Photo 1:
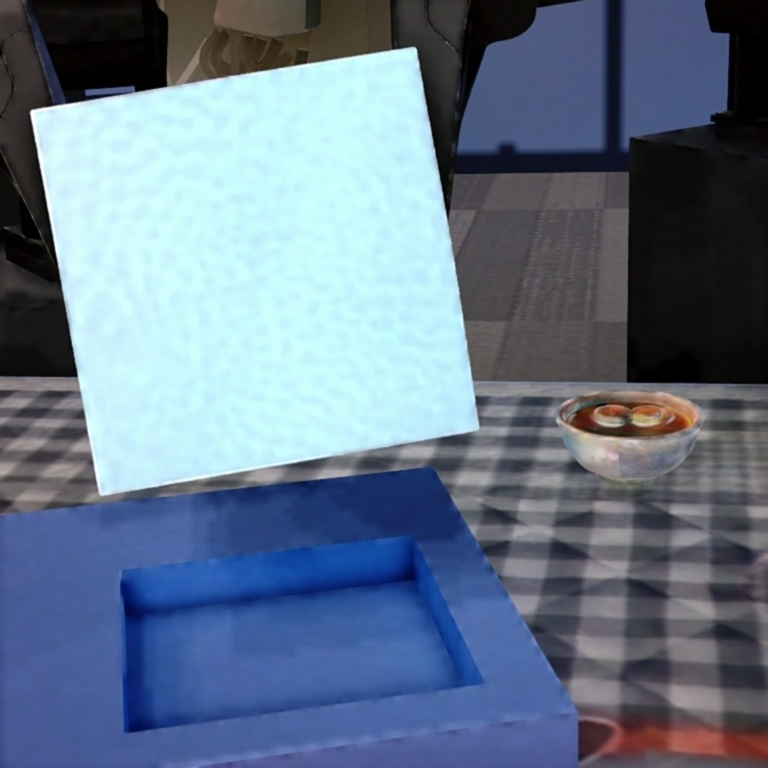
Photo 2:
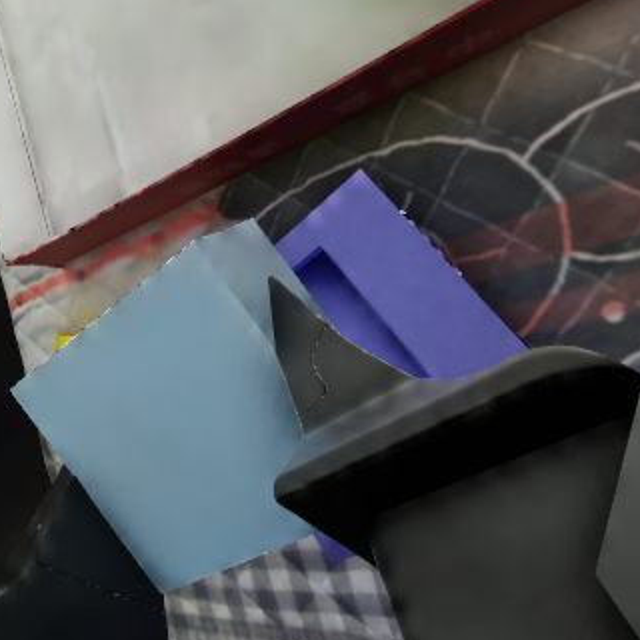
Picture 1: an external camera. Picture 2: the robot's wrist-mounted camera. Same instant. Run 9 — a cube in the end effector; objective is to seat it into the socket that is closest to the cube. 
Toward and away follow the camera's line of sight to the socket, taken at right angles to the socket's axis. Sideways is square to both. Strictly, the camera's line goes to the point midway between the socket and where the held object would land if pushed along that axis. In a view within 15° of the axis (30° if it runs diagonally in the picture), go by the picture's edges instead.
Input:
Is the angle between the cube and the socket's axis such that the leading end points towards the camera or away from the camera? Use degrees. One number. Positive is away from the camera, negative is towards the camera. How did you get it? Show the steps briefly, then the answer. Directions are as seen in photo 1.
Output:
If it were straight, the cube would be seen about 69° from end-on
It's seen about 84° from end-on
Its rear end leans 84 - 69 = 15° away from the camera, so its leading end points towards the camera
Answer: -15

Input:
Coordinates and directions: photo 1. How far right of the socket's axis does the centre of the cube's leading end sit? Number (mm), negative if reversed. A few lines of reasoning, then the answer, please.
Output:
Leading end at [291, 443], socket at [286, 621]
Gap along the axis ≈ 42.7 mm
Pushed straight in, it lands at [306, 659]
Its miss has a component of 17.1 px right
Scale that way ≈ 5.31 px/mm
Offset = 17.1 / 5.31 = 3.2 mm
Answer: 3.2

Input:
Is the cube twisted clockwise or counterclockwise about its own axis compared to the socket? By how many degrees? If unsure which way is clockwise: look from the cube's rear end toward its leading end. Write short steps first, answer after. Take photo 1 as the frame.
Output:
Across its leading end, its midline runs from [121, 472] to [458, 414]
Matched to the socket, that would run from [120, 474] to [455, 413]
So it's rolled about 5° clockwise
Answer: Clockwise, 5°

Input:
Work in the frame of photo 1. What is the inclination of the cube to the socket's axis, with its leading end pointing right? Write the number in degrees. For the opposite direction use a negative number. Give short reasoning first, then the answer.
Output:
Leading end at [291, 443]
50 mm back along its center line: [241, 157]
If it were straight, that would be at [271, 156]
The difference has a component of 29.3 px left
At about 6.0 px/mm, that's 29.3 / 6.0 = 4.9 mm
Its rear end leans asin(4.9 / 50) = 6° that way, so its leading end points right
Answer: 6

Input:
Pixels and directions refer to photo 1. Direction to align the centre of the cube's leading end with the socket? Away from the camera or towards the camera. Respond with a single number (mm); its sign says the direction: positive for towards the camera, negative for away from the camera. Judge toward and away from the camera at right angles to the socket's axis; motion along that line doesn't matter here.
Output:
-15.2

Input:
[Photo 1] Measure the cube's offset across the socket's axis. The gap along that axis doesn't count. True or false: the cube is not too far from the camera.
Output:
True
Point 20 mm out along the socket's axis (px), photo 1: [279, 527]
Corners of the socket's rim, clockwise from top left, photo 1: [119, 570], [412, 535], [486, 683], [123, 733]
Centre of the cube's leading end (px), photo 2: [235, 346]
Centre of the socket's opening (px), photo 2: [308, 358]
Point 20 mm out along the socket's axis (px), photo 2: [291, 368]
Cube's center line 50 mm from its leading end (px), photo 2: [189, 419]
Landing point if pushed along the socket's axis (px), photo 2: [281, 329]

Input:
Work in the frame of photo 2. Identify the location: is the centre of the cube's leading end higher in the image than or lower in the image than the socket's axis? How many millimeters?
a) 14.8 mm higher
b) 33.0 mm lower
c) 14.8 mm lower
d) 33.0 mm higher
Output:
a

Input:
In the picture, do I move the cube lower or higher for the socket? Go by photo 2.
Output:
Move it lower in the picture.

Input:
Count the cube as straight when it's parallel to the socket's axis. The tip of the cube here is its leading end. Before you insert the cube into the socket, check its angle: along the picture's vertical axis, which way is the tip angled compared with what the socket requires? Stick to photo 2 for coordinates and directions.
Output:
Up

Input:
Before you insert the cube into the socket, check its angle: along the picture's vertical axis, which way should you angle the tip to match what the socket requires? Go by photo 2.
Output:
Down

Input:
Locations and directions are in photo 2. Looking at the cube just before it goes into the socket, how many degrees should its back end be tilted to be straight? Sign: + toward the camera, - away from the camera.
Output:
-7°

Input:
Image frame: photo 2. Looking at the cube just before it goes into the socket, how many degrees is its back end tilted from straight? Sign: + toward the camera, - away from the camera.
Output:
+7°
